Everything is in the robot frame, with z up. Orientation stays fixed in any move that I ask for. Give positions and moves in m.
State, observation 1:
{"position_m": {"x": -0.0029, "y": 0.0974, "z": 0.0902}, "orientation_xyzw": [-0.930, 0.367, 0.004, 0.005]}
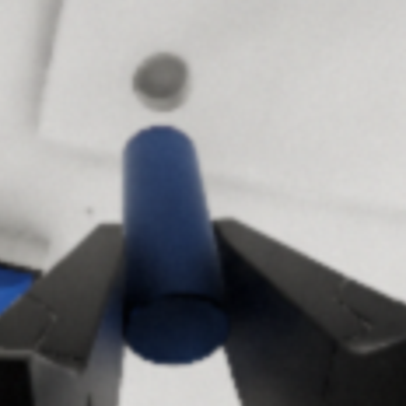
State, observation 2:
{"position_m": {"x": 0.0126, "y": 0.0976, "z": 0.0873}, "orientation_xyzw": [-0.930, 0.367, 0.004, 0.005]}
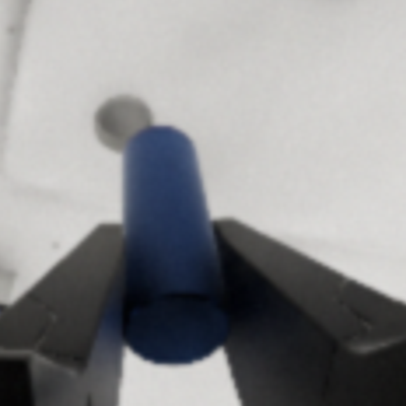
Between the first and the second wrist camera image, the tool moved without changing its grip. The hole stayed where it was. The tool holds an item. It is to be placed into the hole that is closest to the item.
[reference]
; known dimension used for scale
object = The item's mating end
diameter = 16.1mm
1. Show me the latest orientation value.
[-0.930, 0.367, 0.004, 0.005]
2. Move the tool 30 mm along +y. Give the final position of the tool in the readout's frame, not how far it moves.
{"x": 0.0126, "y": 0.1276, "z": 0.0873}
